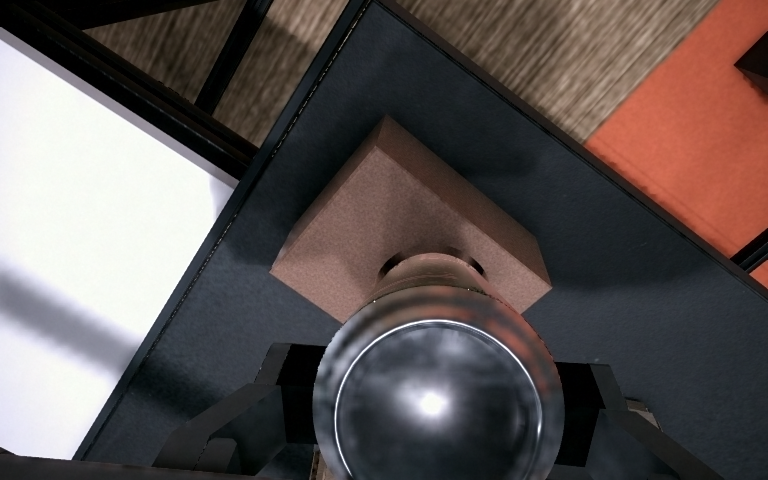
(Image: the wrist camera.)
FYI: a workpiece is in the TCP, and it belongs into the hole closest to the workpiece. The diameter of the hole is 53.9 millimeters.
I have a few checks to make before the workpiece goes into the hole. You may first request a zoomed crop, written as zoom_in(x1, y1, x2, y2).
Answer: zoom_in(210, 70, 620, 480)
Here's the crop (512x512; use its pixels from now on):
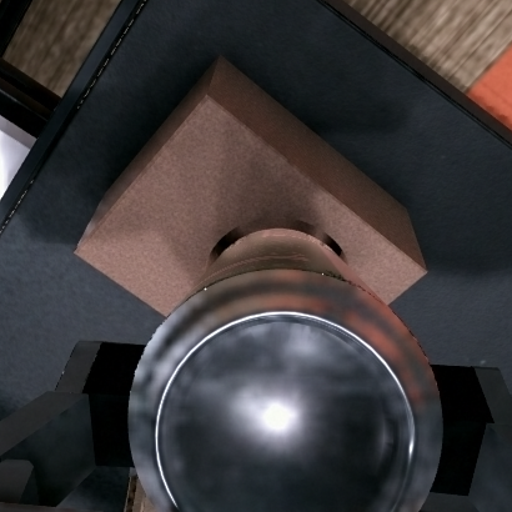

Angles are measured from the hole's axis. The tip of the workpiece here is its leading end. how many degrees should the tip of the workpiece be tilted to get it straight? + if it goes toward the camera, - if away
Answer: +26°

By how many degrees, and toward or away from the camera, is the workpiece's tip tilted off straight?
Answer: 26 degrees, away from the camera.

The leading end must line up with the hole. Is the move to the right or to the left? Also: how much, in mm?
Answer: Left, 1 mm

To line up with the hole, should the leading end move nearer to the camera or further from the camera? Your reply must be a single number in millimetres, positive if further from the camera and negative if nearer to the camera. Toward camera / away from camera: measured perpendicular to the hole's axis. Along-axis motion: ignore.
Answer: 0

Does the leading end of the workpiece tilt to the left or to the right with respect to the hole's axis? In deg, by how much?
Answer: 0°

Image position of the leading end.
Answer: x=278, y=301

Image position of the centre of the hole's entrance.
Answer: x=276, y=281

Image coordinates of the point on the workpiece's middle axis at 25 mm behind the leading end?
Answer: x=278, y=314

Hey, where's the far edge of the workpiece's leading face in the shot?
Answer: x=277, y=374

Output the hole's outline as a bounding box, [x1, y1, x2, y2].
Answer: [204, 217, 351, 340]

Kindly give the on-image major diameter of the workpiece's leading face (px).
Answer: 148 px

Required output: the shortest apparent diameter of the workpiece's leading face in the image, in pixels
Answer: 145 px

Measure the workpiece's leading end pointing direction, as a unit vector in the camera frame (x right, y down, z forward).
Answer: [0.08, -0.03, 1.00]

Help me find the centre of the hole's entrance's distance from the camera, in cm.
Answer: 25.1 cm

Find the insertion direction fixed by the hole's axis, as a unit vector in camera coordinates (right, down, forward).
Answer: [0.09, -0.47, 0.88]

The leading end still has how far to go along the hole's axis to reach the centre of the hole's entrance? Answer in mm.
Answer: 12 mm

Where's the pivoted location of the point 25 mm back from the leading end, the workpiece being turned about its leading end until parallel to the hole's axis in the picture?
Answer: x=277, y=347

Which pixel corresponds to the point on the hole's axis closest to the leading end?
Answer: x=276, y=300

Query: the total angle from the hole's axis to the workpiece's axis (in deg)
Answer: 26°
